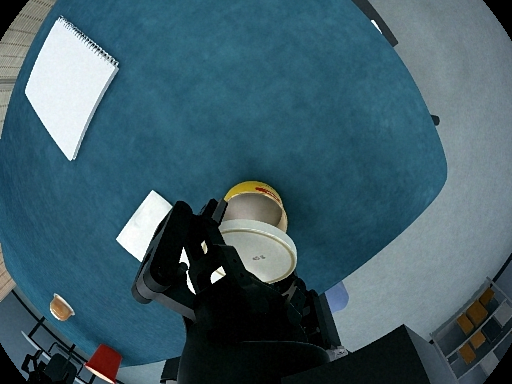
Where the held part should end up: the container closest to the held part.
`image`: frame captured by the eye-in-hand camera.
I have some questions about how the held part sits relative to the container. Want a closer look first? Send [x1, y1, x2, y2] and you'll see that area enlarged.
[170, 150, 320, 300]
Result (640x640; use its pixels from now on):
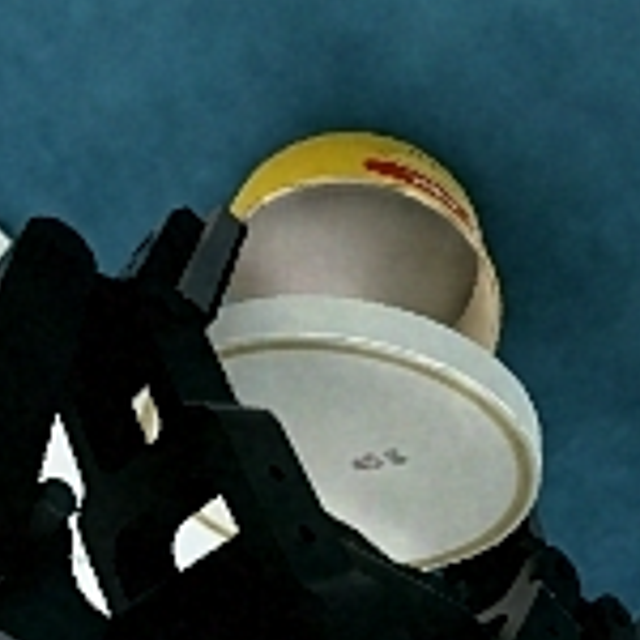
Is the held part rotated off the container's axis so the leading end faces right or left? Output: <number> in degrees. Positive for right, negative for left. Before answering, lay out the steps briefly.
Leading end at (337, 439)
10 mm back along its center line: (330, 482)
If it were straight, that would be at (335, 471)
The difference has a component of 4.3 px left
At about 5.57 px/mm, that's 4.3 / 5.57 = 0.8 mm
Its tail end leans asin(0.8 / 10) = 5° that way, so its leading end points right
=> 5
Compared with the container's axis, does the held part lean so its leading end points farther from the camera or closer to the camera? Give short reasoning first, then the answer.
If it were straight, the held part would be seen about 36° from end-on
It's seen about 54° from end-on
Its tail end leans 54 - 36 = 18° farther from the camera, so its leading end points closer to the camera
=> closer
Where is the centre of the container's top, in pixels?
(347, 321)
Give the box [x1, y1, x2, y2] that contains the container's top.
[195, 176, 501, 445]
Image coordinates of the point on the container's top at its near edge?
(358, 174)
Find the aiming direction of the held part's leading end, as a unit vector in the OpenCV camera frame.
[0.11, -0.58, 0.80]
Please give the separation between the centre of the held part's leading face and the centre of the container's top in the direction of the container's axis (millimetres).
44.6
